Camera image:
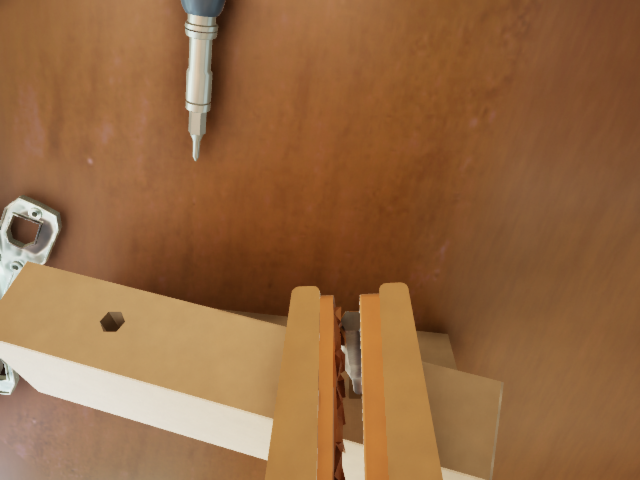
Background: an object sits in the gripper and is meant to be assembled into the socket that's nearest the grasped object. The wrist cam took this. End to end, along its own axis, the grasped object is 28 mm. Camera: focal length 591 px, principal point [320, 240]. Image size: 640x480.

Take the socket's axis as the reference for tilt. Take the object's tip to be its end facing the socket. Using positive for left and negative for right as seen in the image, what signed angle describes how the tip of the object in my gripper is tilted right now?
-4°
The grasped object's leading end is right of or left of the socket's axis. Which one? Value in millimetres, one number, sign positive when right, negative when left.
0.6
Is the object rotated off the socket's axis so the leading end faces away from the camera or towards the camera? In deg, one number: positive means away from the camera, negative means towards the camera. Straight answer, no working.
0
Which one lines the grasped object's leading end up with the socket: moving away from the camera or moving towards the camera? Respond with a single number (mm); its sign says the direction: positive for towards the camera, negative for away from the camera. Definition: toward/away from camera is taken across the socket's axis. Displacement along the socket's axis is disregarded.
-2.9
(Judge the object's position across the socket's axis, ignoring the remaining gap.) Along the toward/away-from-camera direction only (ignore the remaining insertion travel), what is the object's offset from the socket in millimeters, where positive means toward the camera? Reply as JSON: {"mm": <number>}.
{"mm": 2.9}
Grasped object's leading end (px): [359, 389]
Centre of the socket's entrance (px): [356, 387]
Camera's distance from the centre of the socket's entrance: 12.5 cm
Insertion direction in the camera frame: [0.03, 0.58, 0.81]
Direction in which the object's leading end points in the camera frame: [0.09, 0.59, 0.80]
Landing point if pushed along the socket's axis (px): [358, 400]
